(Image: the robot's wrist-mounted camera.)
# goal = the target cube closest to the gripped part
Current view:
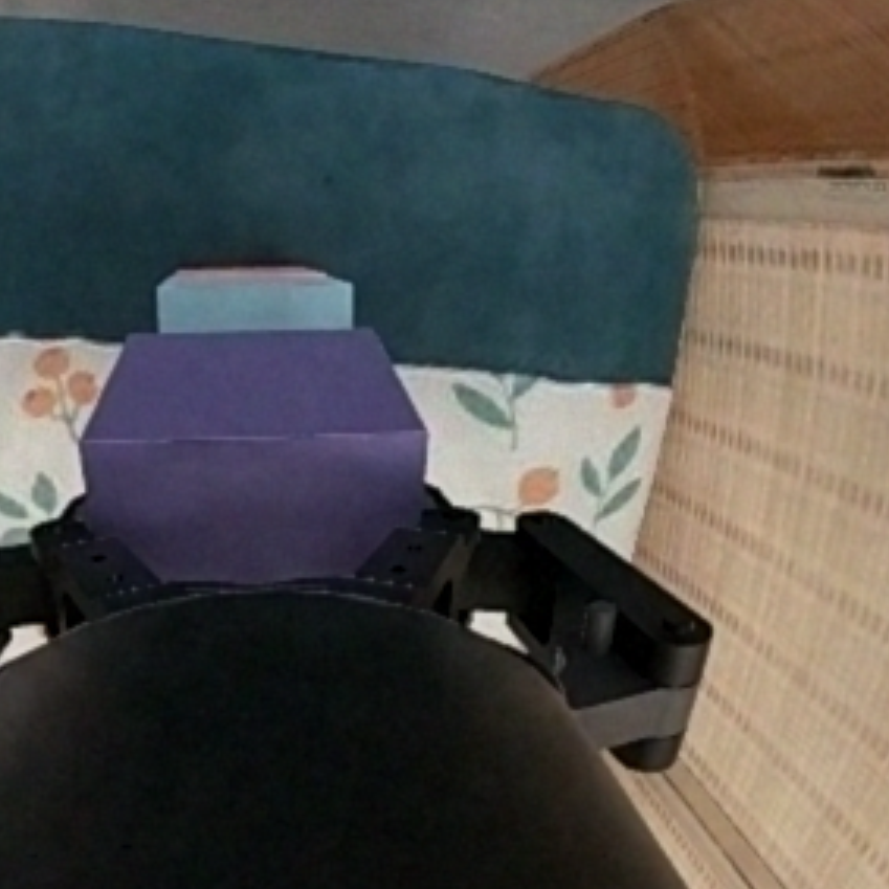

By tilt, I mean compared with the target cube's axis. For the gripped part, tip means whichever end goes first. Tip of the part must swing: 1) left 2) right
1
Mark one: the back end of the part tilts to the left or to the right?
left
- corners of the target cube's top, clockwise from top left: (156, 286), (353, 282), (351, 471), (164, 478)
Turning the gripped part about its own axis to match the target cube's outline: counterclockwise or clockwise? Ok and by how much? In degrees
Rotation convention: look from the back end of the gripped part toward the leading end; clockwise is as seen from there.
1° clockwise
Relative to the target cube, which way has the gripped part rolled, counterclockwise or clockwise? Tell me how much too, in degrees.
1° counterclockwise
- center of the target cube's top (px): (257, 382)
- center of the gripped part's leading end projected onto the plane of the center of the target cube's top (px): (246, 409)
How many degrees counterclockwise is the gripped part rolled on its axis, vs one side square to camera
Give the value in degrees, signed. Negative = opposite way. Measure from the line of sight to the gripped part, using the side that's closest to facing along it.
+1
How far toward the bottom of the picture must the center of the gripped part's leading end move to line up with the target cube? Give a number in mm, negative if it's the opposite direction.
-10.0
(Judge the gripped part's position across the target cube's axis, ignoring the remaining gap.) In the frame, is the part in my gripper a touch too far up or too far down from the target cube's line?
down
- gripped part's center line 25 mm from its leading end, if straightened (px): (260, 465)
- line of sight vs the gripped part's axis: 27°
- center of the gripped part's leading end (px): (254, 440)
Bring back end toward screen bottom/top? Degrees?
Toward screen top, 10°
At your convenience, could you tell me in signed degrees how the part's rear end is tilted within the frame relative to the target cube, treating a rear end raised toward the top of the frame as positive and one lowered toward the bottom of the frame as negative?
-10°
